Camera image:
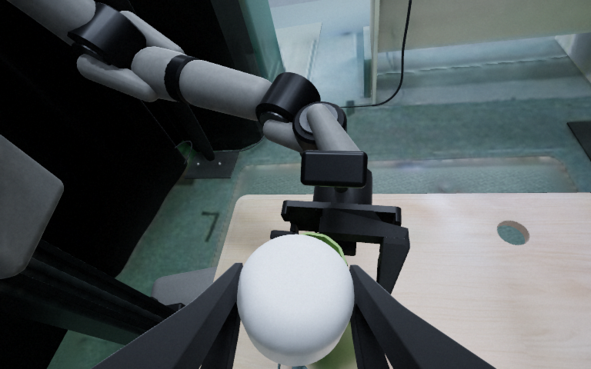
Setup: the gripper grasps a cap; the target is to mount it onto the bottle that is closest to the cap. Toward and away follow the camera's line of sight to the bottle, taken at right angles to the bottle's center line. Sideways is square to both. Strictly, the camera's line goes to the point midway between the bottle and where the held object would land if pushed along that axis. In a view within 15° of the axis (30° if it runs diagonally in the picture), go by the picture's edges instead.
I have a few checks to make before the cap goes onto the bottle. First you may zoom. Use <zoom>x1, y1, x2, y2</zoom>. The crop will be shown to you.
<zoom>200, 119, 450, 369</zoom>
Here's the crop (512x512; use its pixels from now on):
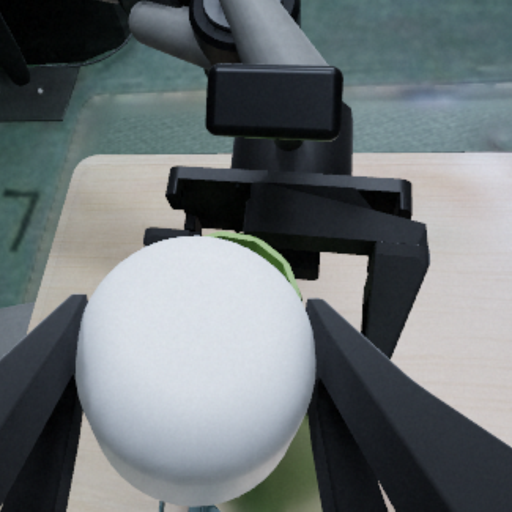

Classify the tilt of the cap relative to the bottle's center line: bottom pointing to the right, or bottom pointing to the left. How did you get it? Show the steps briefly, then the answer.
Bottom at (194, 383)
30 mm back along its center line: (198, 325)
If it were straight, that would be at (161, 333)
The difference has a component of 36.8 px to the right
At about 6.11 px/mm, that's 36.8 / 6.11 = 6.0 mm
Its rear end leans asin(6.0 / 30) = 12° that way, so its bottom points to the left
Final answer: Left

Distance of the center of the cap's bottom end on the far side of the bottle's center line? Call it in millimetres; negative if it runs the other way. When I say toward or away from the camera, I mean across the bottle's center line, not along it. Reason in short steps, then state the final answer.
Bottom at (194, 383), bottle at (221, 301)
Gap along the axis ≈ 8.6 mm
Pushed straight on, it lands at (201, 394)
Its miss has a component of 72.3 px nearer to the camera
Scale that way ≈ 4.37 px/mm
Offset = 72.3 / 4.37 = 16.5 mm
Final answer: -16.5

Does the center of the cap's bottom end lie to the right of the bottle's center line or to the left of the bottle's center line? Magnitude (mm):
13.1 mm left
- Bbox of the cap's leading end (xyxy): [88, 285, 299, 507]
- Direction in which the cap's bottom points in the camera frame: [-0.02, 0.64, 0.77]
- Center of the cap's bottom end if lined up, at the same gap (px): (215, 286)
